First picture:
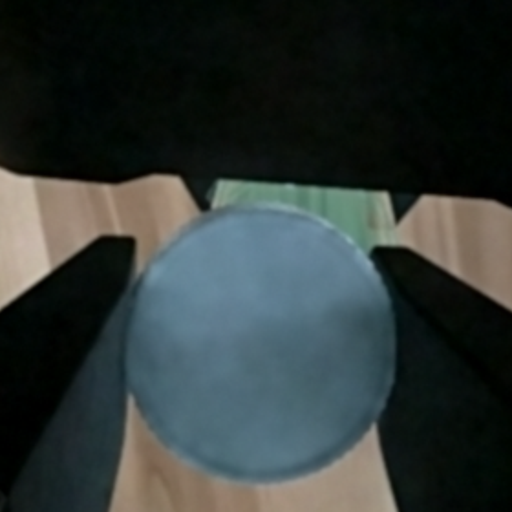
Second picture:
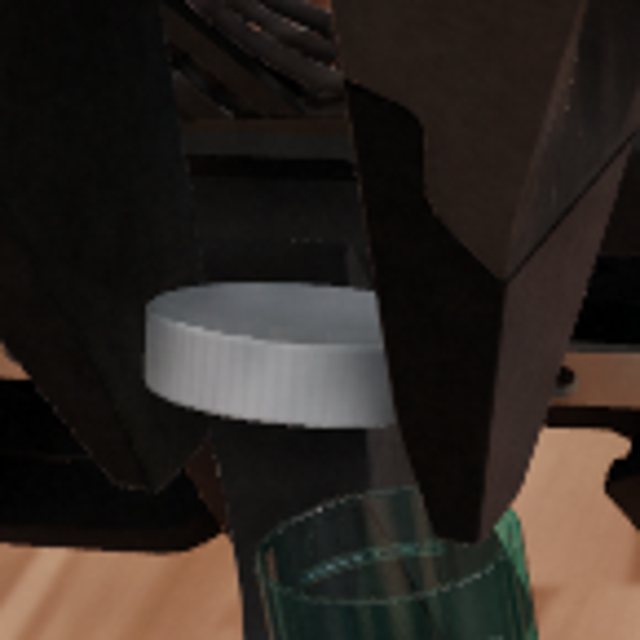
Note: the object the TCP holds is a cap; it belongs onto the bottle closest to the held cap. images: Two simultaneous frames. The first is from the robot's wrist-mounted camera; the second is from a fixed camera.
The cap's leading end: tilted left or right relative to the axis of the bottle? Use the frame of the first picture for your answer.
Left
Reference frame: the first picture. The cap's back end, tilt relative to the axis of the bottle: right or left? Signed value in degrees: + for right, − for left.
6
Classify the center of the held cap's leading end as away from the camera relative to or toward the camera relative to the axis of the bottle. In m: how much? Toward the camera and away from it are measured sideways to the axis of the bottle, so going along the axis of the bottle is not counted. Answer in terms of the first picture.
Away, 0.001 m
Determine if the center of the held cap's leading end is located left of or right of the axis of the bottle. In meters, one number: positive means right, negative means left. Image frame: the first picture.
-0.004
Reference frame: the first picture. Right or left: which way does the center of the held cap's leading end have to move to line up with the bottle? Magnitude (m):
Right, 0.004 m
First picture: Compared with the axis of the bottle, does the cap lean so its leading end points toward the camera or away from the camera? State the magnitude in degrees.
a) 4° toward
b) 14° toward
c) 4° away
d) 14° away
d
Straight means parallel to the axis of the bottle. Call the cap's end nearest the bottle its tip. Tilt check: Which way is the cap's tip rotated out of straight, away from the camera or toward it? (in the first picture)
The tip is rotated 14° away from the camera.
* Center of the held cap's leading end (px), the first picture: (256, 330)
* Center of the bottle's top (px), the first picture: (300, 264)
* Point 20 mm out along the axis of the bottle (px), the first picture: (300, 352)
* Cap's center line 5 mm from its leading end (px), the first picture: (260, 343)
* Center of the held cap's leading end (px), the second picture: (308, 391)
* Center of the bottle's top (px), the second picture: (387, 540)
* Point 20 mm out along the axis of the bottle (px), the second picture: (351, 322)
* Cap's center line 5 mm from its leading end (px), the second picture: (310, 332)
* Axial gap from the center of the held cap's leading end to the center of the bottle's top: 0.014 m
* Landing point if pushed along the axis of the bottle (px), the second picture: (335, 543)
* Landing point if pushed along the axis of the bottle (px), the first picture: (261, 271)
